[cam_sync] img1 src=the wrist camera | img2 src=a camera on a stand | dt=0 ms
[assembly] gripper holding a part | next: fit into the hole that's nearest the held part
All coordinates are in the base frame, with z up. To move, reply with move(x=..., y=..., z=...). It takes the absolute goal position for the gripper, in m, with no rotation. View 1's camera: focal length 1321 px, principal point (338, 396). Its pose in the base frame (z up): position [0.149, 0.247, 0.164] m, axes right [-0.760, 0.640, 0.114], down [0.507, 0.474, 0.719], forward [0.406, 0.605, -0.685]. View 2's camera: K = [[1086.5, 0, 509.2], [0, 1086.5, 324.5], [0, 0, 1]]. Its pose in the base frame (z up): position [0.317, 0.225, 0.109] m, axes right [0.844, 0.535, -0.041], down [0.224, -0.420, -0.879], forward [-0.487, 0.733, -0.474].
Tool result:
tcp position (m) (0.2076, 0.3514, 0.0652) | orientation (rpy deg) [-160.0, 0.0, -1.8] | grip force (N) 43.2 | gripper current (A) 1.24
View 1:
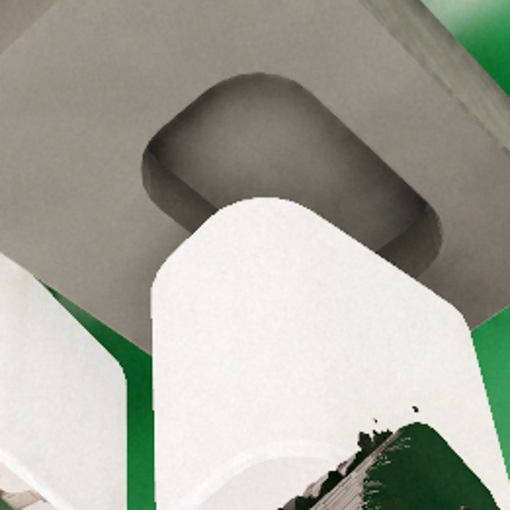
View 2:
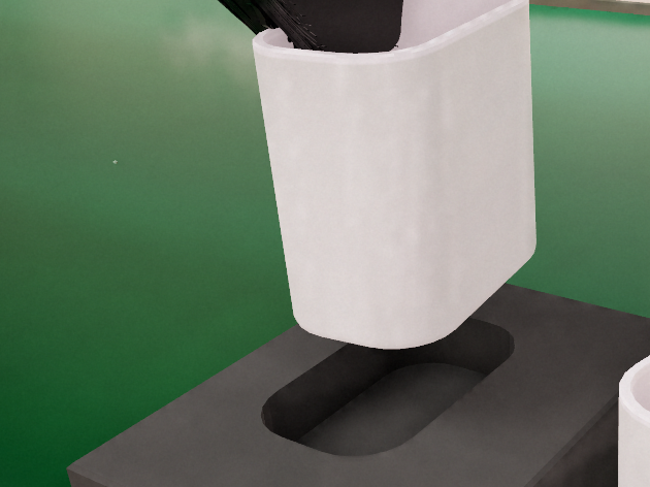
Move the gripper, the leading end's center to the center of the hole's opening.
move(x=0.2042, y=0.3462, z=0.0495)
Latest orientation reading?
[-160.0, 0.0, -1.8]
